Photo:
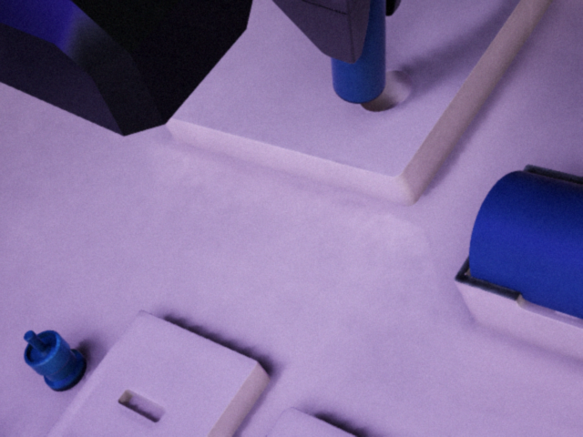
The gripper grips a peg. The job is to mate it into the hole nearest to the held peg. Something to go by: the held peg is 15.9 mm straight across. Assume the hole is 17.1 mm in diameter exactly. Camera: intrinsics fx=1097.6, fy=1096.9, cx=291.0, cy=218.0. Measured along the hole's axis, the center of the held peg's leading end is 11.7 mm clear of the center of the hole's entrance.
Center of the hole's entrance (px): (385, 90)
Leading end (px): (359, 82)
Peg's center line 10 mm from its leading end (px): (358, 62)
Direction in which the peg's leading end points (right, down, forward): [0.08, 0.47, 0.88]
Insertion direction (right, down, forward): [0.39, 0.61, 0.69]
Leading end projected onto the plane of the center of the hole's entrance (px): (372, 109)
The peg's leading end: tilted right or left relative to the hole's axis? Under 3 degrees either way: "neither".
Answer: Left
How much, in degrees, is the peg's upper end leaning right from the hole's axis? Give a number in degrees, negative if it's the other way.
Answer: +14
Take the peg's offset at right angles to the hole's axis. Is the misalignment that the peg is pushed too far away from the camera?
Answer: No
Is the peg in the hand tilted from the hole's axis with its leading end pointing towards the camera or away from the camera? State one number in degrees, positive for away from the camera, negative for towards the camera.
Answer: +18
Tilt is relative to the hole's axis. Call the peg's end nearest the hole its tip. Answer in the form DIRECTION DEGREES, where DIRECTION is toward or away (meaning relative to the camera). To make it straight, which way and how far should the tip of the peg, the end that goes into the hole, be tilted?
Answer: toward 18
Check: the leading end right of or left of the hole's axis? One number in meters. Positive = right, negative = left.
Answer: -0.006
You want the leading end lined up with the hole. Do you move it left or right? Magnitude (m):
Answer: 0.006 m right
